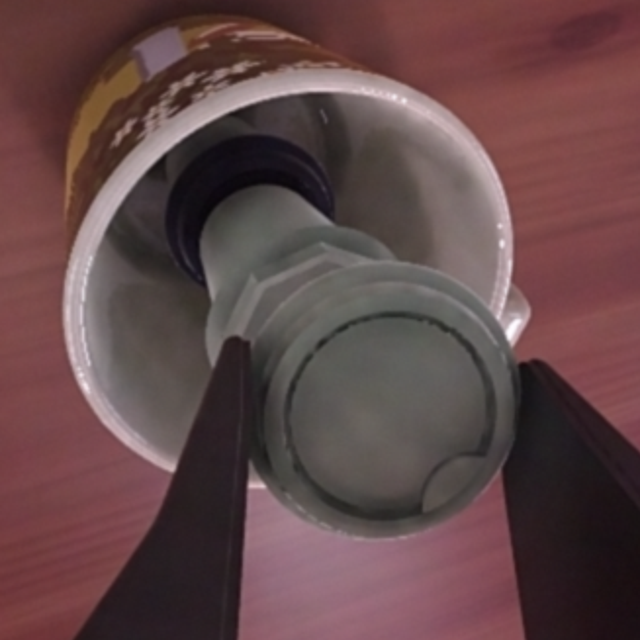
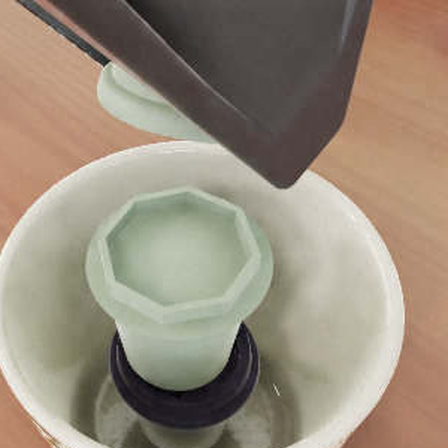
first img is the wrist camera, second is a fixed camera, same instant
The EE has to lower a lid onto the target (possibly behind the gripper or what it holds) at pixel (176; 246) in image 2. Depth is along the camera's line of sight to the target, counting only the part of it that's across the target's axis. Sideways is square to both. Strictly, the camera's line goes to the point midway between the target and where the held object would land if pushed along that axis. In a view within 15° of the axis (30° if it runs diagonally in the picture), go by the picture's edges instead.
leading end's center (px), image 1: (381,400)
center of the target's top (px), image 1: (321,337)
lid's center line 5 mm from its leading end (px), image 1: (388,412)
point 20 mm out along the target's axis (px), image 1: (365,408)
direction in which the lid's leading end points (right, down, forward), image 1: [-0.15, -0.15, 0.98]
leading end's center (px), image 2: (211,97)
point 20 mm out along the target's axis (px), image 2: (176,173)
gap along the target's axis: 29.7 mm
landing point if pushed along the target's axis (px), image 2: (205,217)
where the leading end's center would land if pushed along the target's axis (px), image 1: (310,292)
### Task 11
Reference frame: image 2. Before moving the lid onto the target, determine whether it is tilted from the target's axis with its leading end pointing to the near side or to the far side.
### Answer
near side
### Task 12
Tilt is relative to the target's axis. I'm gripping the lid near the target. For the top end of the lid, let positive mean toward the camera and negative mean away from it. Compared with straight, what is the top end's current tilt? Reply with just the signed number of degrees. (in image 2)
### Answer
-21
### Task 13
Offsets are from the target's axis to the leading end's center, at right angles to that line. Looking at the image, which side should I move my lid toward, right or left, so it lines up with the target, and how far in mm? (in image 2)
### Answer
Left, 5.2 mm
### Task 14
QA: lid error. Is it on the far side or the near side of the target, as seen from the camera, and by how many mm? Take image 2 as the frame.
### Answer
Far side, 7.1 mm
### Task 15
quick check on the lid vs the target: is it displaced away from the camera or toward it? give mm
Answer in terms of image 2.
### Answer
away from the camera, 7.1 mm
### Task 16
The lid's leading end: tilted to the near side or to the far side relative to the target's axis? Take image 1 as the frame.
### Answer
far side
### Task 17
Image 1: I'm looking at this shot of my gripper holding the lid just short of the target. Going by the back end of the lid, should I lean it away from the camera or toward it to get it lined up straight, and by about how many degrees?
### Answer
Away from the camera, 22°
